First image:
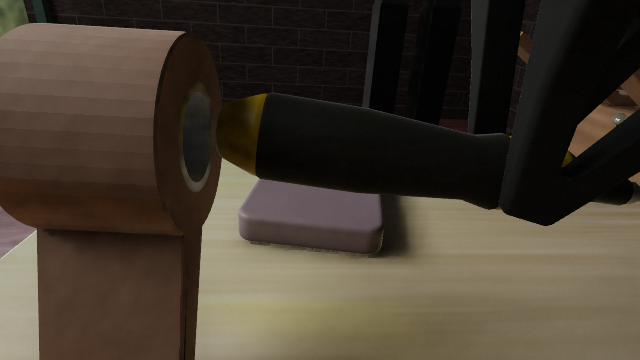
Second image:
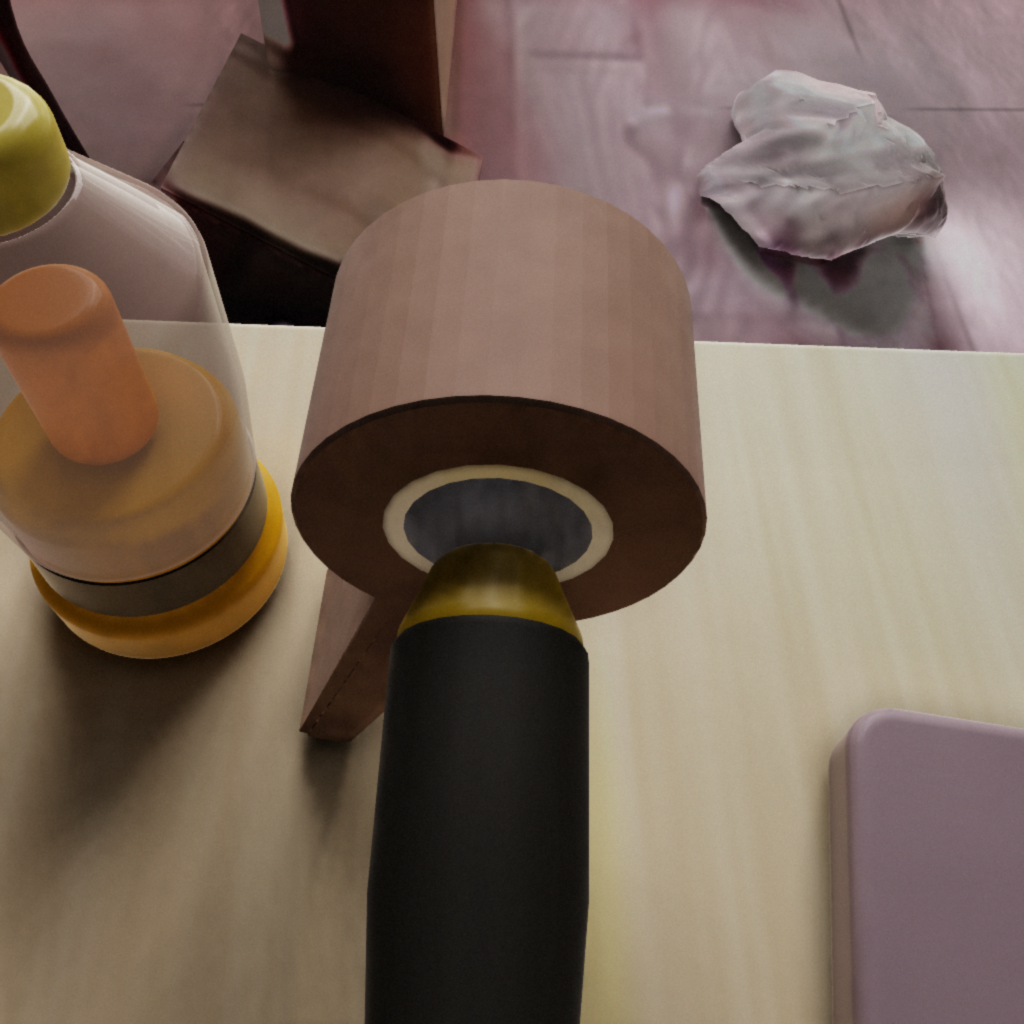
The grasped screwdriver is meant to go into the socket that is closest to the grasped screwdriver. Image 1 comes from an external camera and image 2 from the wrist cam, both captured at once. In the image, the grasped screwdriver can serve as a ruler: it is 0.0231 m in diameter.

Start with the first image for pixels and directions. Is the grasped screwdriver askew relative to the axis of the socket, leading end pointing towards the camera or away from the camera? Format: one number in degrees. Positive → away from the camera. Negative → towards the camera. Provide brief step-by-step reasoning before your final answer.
If it were straight, the grasped screwdriver would be seen about 75° from end-on
It's seen about 78° from end-on
Its tail end leans 78 - 75 = 3° away from the camera, so its leading end points towards the camera
Answer: -3
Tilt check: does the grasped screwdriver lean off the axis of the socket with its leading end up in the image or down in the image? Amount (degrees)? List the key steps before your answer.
Leading end at (217, 128)
50 mm back along its center line: (400, 157)
If it were straight, that would be at (405, 138)
The difference has a component of 19.3 px down in the image
At about 3.7 px/mm, that's 19.3 / 3.7 = 5.2 mm
Its tail end leans asin(5.2 / 50) = 6° that way, so its leading end points up in the image
Answer: Up, 6°
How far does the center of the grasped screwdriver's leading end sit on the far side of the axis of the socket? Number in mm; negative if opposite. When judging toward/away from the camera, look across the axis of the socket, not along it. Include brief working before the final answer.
The first image: leading end at (217, 128), socket at (198, 137)
The second image: leading end at (494, 556), socket at (497, 533)
Let g be the gap along the axis, d the offset away from the first image's camera, and s the offset downward in the first image
s ≈ -2.7 mm
In the first image it looks 4.7 mm out along the axis: 0.95 g + 0.3 d = 4.7
In the second image it looks -0.3 mm across the axis (right is positive): 0.95 d - 0.3 s = -0.3
Solving: g = 5.3 mm, d = -1.2 mm
Answer: -1.2
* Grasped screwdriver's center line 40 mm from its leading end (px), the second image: (477, 906)
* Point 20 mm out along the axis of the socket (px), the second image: (488, 677)
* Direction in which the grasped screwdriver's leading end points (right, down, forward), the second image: [0.04, -0.89, 0.45]
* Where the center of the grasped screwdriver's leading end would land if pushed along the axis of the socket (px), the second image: (496, 520)
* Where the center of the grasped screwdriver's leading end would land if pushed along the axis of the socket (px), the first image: (197, 127)
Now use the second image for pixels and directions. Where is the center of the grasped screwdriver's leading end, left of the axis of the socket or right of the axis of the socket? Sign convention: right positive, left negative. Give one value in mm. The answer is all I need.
-0.3
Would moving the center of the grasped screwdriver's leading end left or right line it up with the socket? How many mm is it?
Right, 0.3 mm
